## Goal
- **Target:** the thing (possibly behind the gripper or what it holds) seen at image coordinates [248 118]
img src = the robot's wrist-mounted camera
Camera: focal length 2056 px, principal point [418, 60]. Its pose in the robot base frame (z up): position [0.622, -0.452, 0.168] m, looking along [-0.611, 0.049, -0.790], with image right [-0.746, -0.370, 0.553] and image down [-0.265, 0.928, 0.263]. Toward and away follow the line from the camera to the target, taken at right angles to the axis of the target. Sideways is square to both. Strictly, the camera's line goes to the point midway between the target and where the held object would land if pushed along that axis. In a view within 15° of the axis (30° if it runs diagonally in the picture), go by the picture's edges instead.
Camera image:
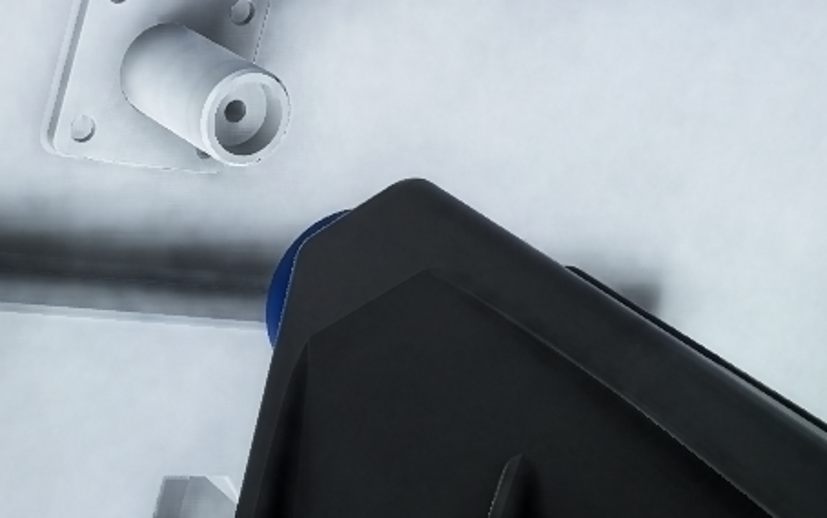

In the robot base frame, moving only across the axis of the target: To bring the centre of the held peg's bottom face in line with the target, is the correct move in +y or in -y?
-y
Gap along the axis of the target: 18.3 mm
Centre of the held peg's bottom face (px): [348, 298]
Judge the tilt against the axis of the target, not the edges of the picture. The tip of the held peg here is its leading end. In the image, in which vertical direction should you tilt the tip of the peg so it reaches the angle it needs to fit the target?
Up
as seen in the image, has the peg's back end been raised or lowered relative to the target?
it's been raised.
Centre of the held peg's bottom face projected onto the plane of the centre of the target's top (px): [230, 219]
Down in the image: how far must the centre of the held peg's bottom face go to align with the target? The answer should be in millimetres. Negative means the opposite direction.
-7.7
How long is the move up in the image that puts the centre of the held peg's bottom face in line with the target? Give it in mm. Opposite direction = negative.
7.7
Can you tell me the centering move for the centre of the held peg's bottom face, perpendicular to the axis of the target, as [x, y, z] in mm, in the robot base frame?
[2.0, -8.4, 0.0]
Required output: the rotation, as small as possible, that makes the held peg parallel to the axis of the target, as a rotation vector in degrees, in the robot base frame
[-4, -5, 0]
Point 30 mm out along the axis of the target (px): [458, 242]
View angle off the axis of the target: 34 deg
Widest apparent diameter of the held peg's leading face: 191 px
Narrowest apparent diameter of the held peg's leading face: 158 px
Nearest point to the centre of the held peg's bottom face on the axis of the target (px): [368, 189]
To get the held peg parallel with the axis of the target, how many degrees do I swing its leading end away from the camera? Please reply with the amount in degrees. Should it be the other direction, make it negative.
-6
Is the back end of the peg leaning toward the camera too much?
Yes
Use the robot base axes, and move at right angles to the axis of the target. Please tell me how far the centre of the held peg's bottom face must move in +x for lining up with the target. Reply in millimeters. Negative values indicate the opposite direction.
2.0
